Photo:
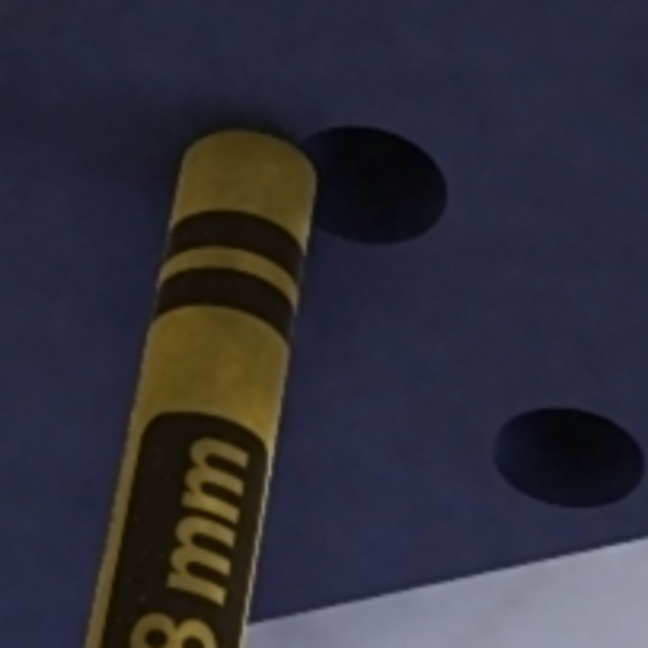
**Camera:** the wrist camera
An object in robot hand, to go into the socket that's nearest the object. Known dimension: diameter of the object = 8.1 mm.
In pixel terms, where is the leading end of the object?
(250, 168)
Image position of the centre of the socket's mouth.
(365, 186)
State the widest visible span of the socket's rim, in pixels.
165 px
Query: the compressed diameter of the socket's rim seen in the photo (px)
115 px
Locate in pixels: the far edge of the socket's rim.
(350, 241)
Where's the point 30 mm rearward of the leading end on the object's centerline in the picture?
(169, 618)
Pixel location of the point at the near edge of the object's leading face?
(259, 128)
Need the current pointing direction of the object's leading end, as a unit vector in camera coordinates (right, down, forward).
[0.14, -0.75, 0.64]
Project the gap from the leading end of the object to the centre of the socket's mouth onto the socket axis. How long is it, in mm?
0.7 mm
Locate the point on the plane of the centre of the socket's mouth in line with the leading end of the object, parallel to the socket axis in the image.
(252, 160)
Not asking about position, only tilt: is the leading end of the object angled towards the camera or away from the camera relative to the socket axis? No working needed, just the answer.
Towards
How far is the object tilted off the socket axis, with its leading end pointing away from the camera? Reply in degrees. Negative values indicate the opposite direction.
-7
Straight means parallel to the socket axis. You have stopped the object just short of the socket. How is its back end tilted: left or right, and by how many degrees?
Right, 4°
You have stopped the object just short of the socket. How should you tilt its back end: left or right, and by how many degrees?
Left, 4°
